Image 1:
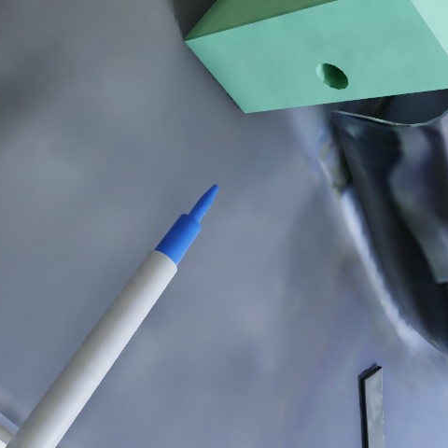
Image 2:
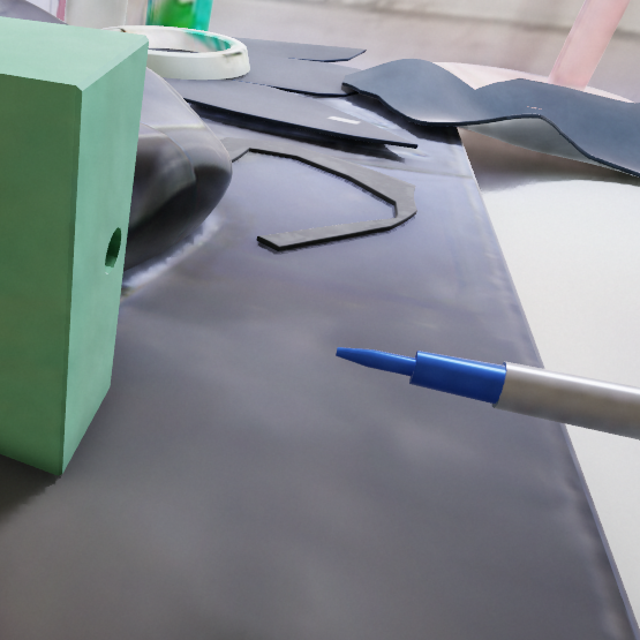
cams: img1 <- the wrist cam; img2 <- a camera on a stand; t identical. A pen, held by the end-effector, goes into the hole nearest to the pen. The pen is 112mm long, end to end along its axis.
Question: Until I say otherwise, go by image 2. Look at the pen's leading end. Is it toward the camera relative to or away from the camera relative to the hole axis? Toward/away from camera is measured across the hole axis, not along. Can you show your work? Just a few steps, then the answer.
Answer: Image 2: leading end at [336, 351], hole at [113, 250]
Image 1: leading end at [216, 186], hole at [332, 76]
Let g be the gap along the axis, d the offset away from image 2's camera, and s the offset downward in image 2
s ≈ 5.9 mm
In image 2 it looks 32.0 mm out along the axis: 0.97 g + 0.25 d - 0.01 s = 32.0
In image 1 it looks -6.2 mm across the axis (right is positive): 0.42 d - 0.91 s = -6.2
Solving: g = 33.6 mm, d = -2.0 mm
Final answer: Toward
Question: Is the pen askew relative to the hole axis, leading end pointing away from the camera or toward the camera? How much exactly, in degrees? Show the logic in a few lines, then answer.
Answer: If it were straight, the pen would be seen about 97° from end-on
It's seen about 88° from end-on
Its tail end leans 97 - 88 = 9° toward the camera, so its leading end points away from the camera
Final answer: Away, 9°
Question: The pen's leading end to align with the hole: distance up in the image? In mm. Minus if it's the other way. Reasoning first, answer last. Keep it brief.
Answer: Leading end at [336, 351], hole at [113, 250]
Gap along the axis ≈ 33.6 mm
Pushed straight in, it lands at [99, 288]
Its miss has a component of 39.3 px down in the image
Scale that way ≈ 6.67 px/mm
Offset = 39.3 / 6.67 = 5.9 mm
Final answer: 5.9
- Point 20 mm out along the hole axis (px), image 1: [282, 149]
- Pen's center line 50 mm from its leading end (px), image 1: [39, 434]
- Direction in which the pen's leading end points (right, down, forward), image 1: [0.49, -0.62, 0.62]
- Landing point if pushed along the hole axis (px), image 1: [305, 60]
